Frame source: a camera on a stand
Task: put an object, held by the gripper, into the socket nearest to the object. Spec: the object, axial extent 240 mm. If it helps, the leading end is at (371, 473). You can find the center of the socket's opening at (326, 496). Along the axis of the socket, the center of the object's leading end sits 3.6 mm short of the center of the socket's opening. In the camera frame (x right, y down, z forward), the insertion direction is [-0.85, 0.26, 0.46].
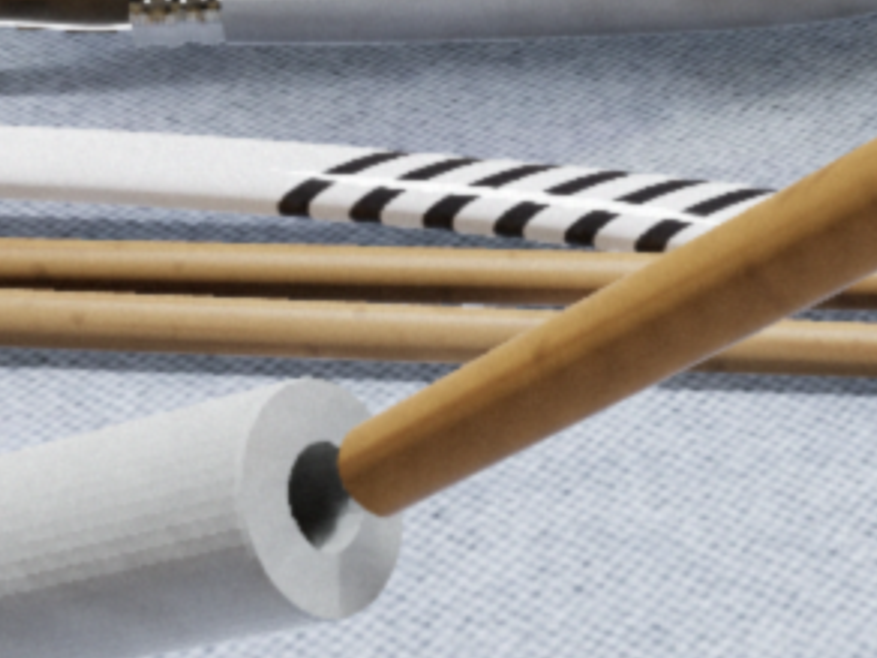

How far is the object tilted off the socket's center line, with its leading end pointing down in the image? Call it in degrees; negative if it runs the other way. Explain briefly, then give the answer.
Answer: Leading end at (371, 473)
30 mm back along its center line: (704, 297)
If it were straight, that would be at (761, 383)
The difference has a component of 96.3 px up in the image
At about 17.12 px/mm, that's 96.3 / 17.12 = 5.6 mm
Its back end leans asin(5.6 / 30) = 11° that way, so its leading end points down in the image
=> 11
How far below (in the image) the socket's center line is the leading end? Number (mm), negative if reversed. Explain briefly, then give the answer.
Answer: Leading end at (371, 473), socket at (326, 496)
Gap along the axis ≈ 3.6 mm
Pushed straight in, it lands at (329, 482)
Its miss has a component of 13.3 px up in the image
Scale that way ≈ 15.25 px/mm
Offset = 13.3 / 15.25 = 0.9 mm
=> -0.9
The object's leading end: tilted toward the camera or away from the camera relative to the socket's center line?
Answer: Away
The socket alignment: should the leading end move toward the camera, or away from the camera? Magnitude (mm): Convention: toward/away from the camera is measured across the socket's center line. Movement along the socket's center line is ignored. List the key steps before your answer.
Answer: Leading end at (371, 473), socket at (326, 496)
Gap along the axis ≈ 3.6 mm
Pushed straight in, it lands at (329, 482)
Its miss has a component of 6.0 px away from the camera
Scale that way ≈ 10.02 px/mm
Offset = 6.0 / 10.02 = 0.6 mm
=> 0.6 mm toward
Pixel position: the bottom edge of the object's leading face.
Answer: (387, 519)
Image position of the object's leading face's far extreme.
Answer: (405, 464)
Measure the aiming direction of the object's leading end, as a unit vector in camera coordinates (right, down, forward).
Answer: [-0.74, 0.44, 0.52]
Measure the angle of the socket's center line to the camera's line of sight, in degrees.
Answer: 50
